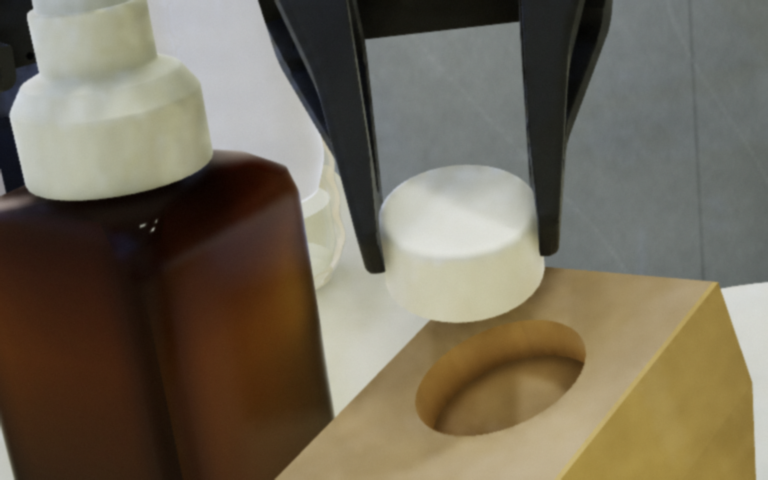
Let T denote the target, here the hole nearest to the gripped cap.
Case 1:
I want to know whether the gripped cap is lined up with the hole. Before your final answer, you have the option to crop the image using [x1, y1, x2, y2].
[320, 140, 660, 480]
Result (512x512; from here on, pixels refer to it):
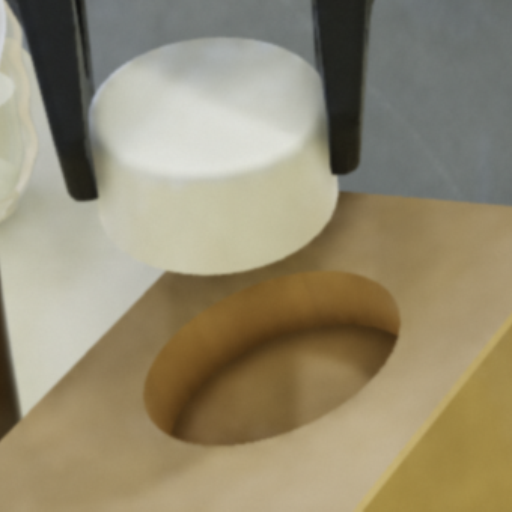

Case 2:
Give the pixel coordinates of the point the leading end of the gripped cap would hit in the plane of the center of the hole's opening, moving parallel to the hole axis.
[265, 304]

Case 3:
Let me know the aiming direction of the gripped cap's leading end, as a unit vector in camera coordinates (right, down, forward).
[0.12, 0.79, 0.60]

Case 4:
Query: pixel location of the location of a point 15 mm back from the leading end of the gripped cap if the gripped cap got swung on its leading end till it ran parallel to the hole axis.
[174, 99]

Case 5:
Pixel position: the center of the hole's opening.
[269, 354]

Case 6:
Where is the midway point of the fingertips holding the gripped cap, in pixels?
[211, 166]

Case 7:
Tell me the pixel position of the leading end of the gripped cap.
[217, 196]

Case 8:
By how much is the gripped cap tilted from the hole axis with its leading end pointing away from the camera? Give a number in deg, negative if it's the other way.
12

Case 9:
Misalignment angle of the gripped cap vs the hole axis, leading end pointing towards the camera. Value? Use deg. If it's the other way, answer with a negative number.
-12

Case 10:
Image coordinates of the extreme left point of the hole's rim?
[145, 408]

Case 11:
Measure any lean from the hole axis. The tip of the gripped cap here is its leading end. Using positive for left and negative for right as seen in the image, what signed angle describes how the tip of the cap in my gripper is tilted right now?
14°

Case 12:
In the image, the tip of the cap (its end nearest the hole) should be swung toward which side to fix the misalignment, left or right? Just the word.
right

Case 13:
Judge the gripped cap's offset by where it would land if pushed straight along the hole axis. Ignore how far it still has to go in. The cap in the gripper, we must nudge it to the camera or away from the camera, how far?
To the camera, 11 mm.

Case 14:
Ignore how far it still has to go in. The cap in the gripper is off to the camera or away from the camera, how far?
Away from the camera, 11 mm.

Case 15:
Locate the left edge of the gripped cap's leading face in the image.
[101, 224]

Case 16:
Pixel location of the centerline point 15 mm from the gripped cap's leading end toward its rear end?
[207, 101]
